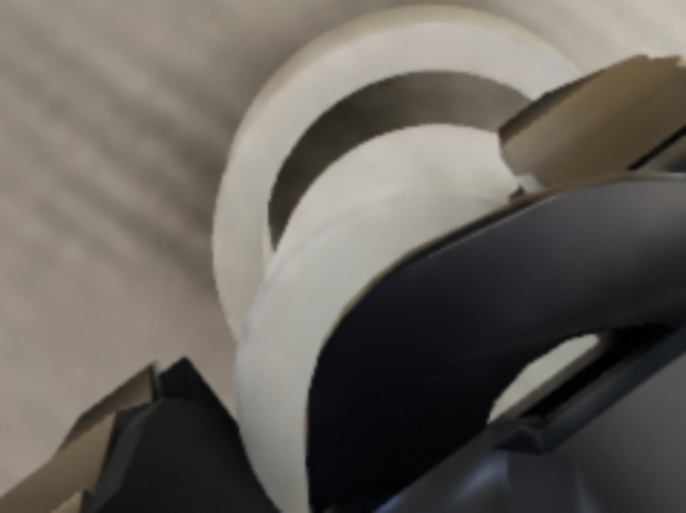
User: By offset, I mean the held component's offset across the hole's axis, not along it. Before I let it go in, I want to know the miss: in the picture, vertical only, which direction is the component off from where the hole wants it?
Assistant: Down
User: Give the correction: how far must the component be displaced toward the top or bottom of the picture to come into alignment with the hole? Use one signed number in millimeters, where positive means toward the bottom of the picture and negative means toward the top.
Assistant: -1.7 mm
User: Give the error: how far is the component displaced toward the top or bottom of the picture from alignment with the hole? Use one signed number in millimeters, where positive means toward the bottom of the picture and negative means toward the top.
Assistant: +1.7 mm
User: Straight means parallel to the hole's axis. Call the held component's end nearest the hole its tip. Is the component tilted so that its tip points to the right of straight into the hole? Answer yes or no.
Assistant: yes
